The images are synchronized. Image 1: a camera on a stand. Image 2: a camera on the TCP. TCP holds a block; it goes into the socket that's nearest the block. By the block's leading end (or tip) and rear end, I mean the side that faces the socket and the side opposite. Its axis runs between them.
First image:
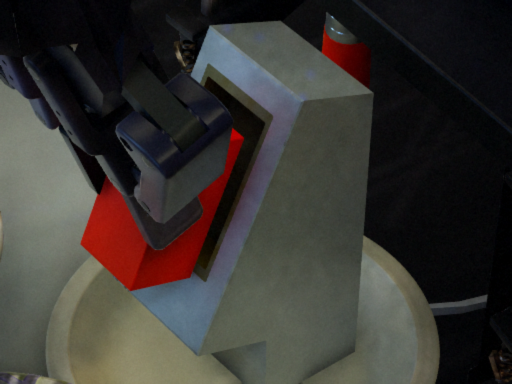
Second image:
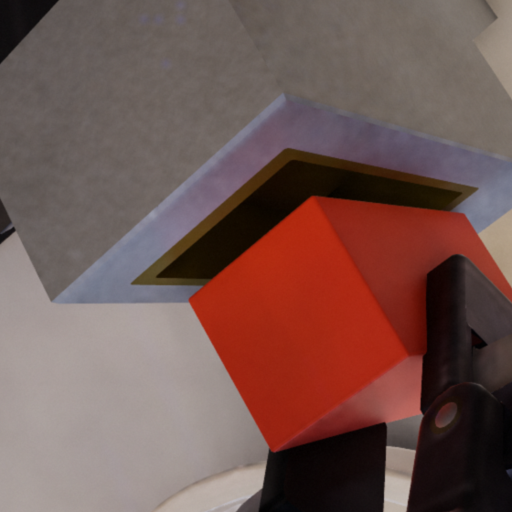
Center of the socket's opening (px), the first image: [206, 173]
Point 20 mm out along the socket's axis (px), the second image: [380, 327]
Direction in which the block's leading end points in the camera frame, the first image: [0.69, -0.13, 0.71]
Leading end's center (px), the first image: [191, 186]
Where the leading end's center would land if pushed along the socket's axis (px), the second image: [332, 241]
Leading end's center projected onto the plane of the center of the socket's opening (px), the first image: [195, 185]
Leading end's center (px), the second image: [338, 251]
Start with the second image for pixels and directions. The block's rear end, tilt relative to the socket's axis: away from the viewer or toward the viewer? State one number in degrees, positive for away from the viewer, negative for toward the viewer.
1
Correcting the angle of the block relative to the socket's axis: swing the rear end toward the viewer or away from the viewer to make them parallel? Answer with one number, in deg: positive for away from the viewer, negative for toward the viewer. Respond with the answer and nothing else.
-1
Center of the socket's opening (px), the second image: [324, 231]
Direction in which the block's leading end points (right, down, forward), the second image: [-0.49, -0.84, 0.25]
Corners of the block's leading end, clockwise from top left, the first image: [191, 92], [245, 137], [190, 278], [140, 232]
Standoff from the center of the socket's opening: 2.1 mm
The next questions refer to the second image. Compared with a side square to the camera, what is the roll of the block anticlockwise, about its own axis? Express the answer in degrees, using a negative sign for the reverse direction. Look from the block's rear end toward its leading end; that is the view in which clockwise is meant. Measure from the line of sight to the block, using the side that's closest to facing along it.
24
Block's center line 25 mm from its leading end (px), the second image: [408, 368]
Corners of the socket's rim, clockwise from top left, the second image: [154, 277], [291, 159], [463, 192], [347, 282]
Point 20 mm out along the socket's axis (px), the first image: [165, 179]
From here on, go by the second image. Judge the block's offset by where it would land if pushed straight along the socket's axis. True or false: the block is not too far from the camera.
False
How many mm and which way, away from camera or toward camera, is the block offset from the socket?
7.4 mm away from the camera.
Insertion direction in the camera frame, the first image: [0.68, -0.11, 0.72]
